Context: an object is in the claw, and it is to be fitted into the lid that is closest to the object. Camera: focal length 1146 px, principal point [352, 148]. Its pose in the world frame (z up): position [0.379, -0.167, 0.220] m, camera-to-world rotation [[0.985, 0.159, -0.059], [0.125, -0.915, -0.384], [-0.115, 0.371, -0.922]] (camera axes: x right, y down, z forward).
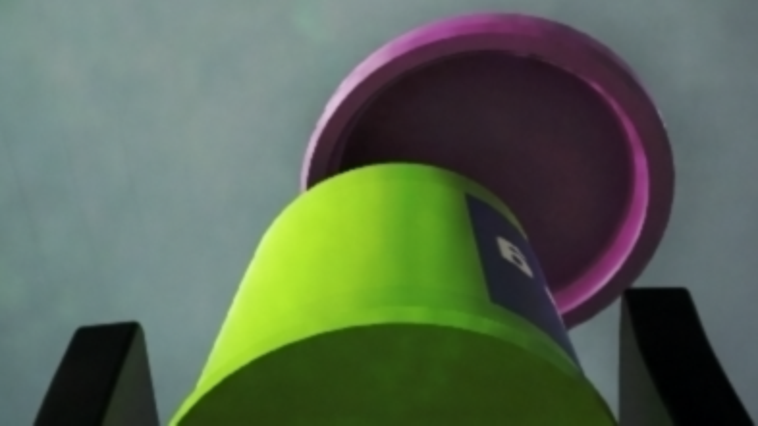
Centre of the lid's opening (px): [482, 198]
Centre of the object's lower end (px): [390, 285]
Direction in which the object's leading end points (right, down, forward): [0.01, -0.37, 0.93]
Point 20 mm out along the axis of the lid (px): [480, 267]
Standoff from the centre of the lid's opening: 10 mm
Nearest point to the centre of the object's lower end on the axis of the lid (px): [481, 229]
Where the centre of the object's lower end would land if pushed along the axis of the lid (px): [396, 252]
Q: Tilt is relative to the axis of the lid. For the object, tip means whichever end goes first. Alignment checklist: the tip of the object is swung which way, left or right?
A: left
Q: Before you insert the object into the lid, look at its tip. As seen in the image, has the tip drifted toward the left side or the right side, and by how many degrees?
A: The left side, 6 degrees
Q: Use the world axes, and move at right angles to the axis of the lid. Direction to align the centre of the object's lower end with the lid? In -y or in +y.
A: +y
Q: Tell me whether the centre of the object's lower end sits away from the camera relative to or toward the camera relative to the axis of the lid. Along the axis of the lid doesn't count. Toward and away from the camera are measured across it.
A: Away
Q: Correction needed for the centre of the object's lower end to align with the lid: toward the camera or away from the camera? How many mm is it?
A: Toward, 10 mm
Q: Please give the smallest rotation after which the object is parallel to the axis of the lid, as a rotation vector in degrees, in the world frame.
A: [1, -6, 0]
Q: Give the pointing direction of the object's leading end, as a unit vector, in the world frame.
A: [-0.10, -0.02, -0.99]
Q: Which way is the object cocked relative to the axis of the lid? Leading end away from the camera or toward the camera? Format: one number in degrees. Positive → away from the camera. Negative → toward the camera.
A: 1
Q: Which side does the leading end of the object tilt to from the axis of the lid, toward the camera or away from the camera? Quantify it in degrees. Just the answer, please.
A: Away, 1°
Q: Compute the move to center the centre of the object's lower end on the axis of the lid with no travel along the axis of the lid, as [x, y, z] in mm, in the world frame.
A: [10.3, 10.2, 0.0]
